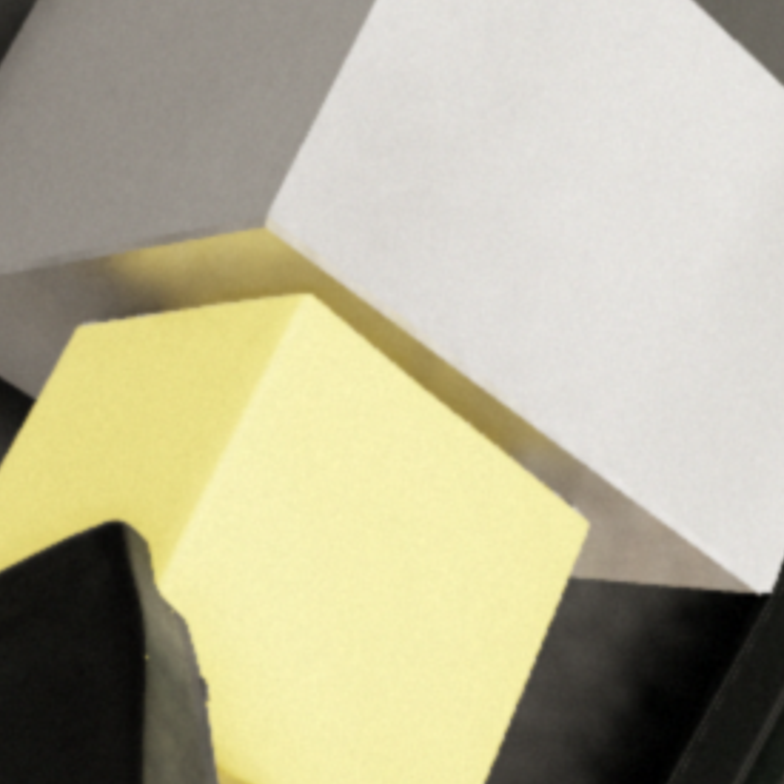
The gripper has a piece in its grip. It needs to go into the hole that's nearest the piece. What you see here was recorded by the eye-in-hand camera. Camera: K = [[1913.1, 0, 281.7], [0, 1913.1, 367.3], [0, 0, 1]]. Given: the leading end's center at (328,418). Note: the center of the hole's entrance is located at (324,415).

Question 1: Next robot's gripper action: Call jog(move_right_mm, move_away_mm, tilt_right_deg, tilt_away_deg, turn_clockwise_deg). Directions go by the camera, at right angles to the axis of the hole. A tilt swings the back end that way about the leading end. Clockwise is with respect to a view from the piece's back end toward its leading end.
jog(-0.4, 13.5, 0, 4, -3)

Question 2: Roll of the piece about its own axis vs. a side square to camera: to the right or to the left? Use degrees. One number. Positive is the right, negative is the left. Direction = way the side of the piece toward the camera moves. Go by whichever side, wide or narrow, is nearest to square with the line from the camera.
33

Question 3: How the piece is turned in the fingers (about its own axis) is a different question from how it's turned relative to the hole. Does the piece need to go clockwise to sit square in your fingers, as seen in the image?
Yes

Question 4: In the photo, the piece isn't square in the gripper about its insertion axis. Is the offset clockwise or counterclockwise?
Counterclockwise

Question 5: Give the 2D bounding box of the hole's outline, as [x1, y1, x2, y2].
[79, 296, 591, 518]

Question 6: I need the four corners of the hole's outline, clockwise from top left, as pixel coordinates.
(79,321), (285,296), (591,518), (354,506)

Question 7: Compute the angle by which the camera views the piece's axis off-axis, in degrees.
70

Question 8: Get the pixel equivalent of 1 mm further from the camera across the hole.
3.1

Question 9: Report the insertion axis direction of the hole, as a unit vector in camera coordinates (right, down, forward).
[0.42, -0.86, 0.30]

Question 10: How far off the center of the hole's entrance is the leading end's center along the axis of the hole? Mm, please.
4 mm

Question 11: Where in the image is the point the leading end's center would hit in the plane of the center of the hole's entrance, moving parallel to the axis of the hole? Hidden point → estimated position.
(347,377)
